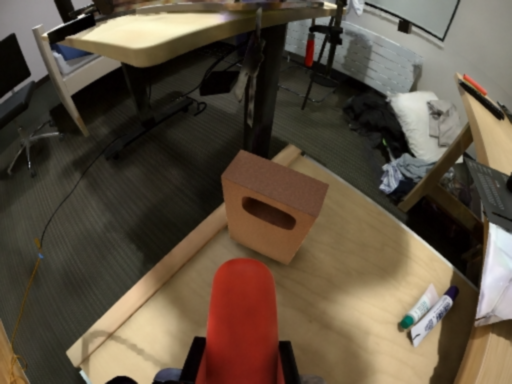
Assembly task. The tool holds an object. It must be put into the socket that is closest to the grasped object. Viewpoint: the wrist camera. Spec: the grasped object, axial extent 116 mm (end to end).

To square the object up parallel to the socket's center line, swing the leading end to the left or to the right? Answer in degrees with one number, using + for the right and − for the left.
26
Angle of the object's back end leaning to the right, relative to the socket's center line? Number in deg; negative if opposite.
26
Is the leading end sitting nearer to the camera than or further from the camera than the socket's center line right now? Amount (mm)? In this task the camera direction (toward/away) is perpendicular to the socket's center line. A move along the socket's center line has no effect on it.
Further, 4.6 mm
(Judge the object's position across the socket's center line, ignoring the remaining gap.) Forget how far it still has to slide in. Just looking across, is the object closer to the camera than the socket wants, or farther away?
farther away
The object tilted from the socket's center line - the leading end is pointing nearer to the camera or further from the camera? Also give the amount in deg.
Nearer, 8 degrees
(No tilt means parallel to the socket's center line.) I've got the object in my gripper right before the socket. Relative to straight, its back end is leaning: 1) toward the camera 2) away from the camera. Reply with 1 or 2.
2
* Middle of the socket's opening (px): (267, 213)
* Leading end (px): (244, 258)
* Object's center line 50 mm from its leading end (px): (242, 345)
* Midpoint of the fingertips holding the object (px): (242, 351)
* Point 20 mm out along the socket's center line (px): (253, 241)
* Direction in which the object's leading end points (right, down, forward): [0.02, -0.92, 0.40]
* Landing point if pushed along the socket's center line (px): (266, 217)
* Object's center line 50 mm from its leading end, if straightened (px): (201, 336)
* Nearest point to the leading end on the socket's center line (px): (245, 256)
